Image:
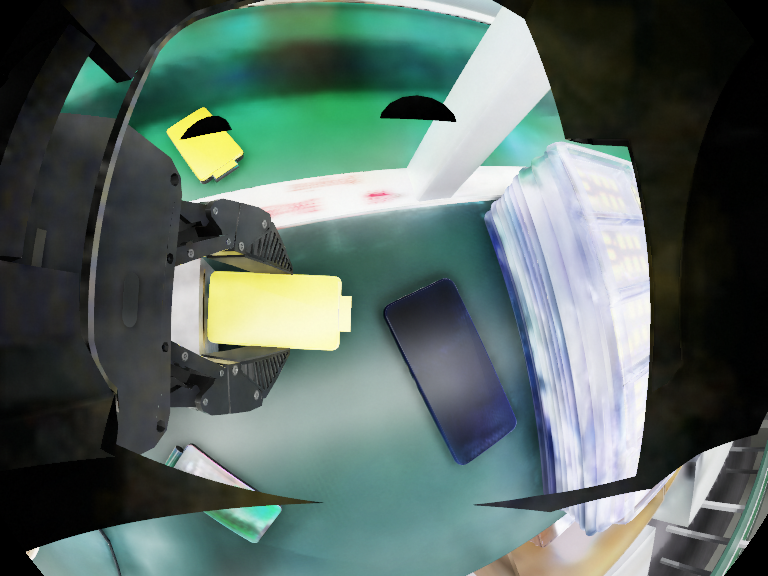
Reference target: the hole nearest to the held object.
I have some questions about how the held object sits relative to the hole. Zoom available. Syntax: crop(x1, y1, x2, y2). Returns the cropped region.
crop(160, 170, 390, 400)
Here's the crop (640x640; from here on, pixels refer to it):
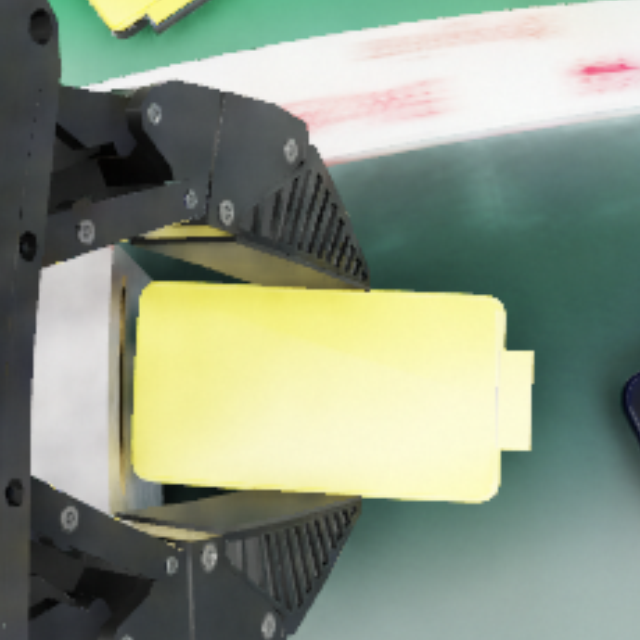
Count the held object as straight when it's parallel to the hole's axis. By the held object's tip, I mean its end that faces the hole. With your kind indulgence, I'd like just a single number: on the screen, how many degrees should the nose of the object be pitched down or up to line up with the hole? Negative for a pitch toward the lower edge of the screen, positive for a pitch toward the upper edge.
-6°
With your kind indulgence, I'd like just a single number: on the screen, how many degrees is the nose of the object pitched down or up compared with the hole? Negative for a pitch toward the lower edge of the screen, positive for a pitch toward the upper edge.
+6°
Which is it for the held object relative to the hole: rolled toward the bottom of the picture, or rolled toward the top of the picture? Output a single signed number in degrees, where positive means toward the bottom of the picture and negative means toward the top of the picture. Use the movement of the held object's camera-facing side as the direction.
9
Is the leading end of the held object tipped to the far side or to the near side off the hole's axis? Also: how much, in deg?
6° to the far side
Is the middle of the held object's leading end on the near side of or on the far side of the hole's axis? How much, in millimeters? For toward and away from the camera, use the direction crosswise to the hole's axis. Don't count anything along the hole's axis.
Unclear from this view: somewhere between 11.0 mm to the near side and 0.0 mm. A closer look or another angle would help.
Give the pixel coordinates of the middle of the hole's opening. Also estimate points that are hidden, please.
(121, 381)
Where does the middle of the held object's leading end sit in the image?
(134, 379)
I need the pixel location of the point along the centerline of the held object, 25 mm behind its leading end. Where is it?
(223, 385)
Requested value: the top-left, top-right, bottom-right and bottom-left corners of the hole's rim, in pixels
(121, 285), (125, 288), (124, 482), (120, 481)
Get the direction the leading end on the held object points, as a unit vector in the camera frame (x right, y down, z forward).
[-0.99, -0.05, -0.15]
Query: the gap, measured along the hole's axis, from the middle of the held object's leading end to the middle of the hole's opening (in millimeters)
5.0
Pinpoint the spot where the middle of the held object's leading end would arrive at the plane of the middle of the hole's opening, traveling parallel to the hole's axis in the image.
(116, 380)
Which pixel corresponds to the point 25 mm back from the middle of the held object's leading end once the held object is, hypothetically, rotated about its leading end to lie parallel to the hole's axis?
(225, 375)
